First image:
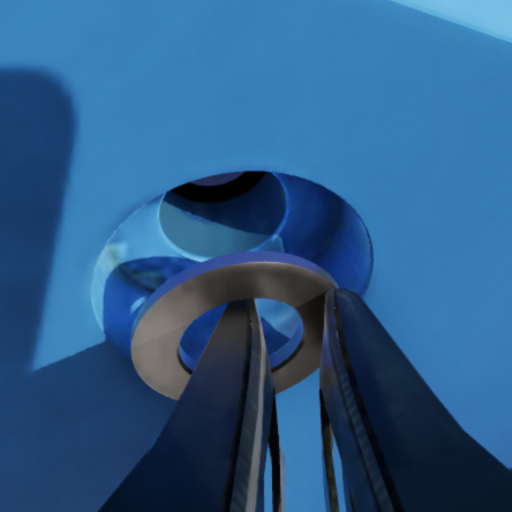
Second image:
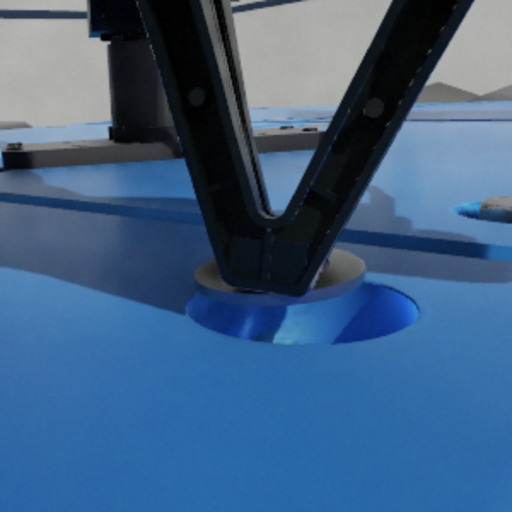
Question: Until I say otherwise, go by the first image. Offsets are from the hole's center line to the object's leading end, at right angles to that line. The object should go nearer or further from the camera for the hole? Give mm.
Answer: Nearer, 4 mm.
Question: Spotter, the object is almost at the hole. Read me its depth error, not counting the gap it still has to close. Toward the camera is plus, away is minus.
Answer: -4 mm
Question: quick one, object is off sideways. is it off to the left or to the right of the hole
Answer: to the left
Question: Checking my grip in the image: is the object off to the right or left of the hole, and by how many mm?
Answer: Left, 1 mm
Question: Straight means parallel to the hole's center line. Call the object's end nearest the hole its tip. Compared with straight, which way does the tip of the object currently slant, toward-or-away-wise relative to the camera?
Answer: Toward the camera
